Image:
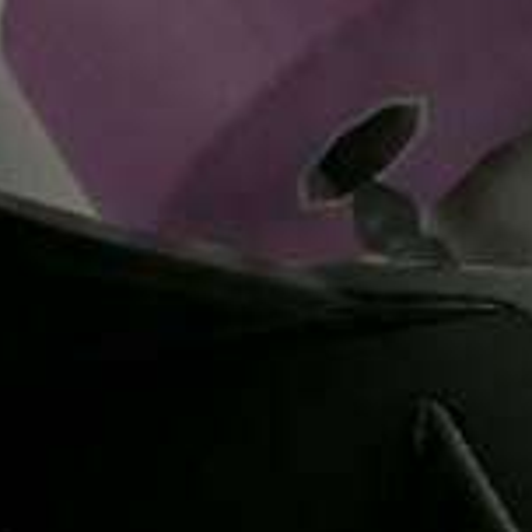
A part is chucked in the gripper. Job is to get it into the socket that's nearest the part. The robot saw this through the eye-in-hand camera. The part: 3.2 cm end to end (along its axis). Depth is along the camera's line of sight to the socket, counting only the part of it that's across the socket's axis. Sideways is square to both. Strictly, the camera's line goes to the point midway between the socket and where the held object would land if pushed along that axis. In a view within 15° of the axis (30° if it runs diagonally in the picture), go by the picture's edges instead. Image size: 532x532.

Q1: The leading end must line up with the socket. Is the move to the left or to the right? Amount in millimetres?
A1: Right, 1.9 mm

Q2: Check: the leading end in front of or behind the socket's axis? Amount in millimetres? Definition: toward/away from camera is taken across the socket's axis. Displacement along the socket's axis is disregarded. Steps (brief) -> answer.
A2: Leading end at (361, 186), socket at (363, 153)
Gap along the axis ≈ 3.8 mm
Pushed straight in, it lands at (336, 154)
Its miss has a component of 16.3 px toward the viewer
Scale that way ≈ 4.27 px/mm
Offset = 16.3 / 4.27 = 3.8 mm
Answer: In front, 3.8 mm

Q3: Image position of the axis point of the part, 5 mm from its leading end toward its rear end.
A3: (394, 231)

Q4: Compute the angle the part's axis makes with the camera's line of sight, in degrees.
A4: 68 degrees

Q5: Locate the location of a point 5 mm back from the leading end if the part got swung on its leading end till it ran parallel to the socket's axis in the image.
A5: (395, 231)
